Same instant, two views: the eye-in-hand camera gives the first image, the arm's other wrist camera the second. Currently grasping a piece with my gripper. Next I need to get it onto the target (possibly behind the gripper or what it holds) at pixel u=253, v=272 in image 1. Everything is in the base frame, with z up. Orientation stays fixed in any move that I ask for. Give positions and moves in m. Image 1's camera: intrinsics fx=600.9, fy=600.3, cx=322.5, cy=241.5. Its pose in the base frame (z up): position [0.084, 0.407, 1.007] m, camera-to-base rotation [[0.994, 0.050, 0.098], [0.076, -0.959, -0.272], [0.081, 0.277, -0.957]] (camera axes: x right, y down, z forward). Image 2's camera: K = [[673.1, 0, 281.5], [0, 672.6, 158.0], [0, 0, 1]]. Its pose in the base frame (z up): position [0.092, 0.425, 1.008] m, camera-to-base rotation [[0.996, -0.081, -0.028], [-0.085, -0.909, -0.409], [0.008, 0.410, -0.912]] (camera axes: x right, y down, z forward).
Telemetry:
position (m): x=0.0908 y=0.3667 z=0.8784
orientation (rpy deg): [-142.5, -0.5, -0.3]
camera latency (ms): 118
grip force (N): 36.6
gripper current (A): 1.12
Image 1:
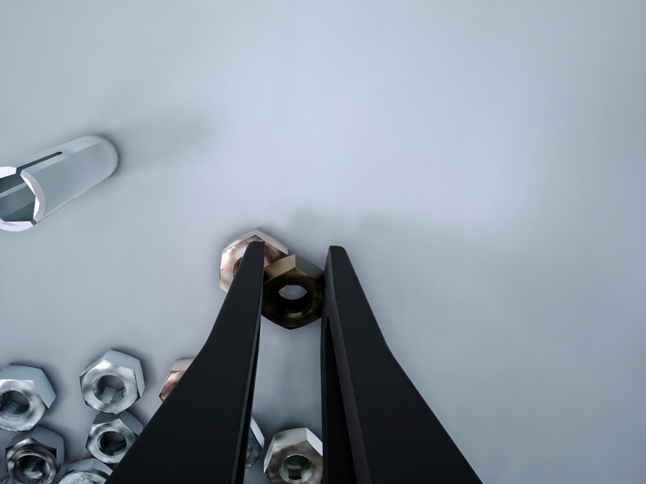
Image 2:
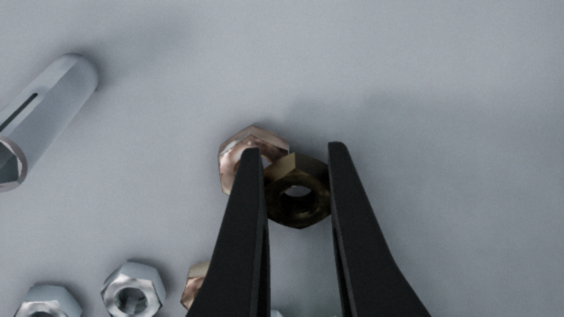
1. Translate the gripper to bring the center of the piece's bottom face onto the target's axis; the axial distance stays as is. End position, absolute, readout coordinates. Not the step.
x=0.0815 y=0.3683 z=0.8784
